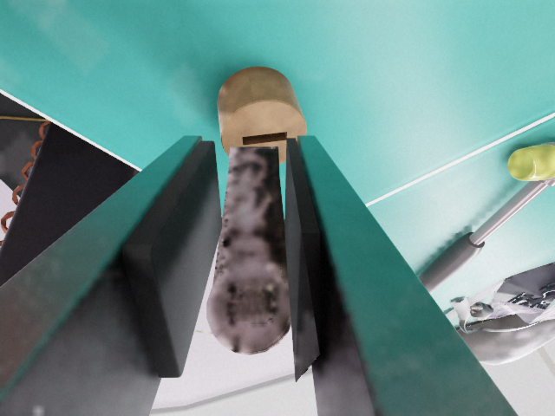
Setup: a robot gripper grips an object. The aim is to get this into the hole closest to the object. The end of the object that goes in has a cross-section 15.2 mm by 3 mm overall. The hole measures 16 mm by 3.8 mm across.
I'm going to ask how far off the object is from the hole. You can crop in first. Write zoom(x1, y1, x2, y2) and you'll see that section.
zoom(110, 30, 400, 320)
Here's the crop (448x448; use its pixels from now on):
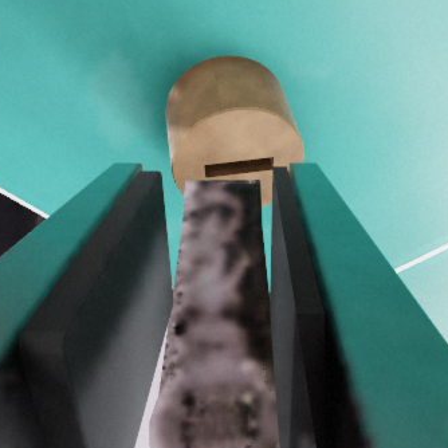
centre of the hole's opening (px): (239, 167)
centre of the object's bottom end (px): (223, 184)
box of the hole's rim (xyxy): [204, 157, 273, 177]
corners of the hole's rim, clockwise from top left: (204, 165), (273, 157), (273, 169), (205, 177)
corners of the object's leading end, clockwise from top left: (185, 179), (260, 178), (260, 188), (186, 189)
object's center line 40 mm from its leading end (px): (218, 386)
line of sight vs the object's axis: 50°
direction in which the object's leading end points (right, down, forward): [-0.02, -0.87, 0.49]
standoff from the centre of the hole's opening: 14.6 mm
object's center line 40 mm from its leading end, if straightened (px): (261, 372)
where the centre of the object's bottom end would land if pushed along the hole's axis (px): (214, 137)
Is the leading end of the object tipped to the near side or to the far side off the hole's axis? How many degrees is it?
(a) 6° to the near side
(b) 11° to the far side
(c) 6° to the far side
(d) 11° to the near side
a
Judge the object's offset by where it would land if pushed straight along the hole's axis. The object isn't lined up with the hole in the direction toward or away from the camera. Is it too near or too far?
Too near
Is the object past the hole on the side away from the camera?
No
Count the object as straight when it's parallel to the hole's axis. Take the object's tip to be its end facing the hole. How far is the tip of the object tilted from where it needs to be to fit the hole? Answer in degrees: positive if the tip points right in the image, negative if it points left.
+10°
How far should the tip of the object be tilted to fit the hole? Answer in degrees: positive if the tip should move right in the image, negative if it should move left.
-10°
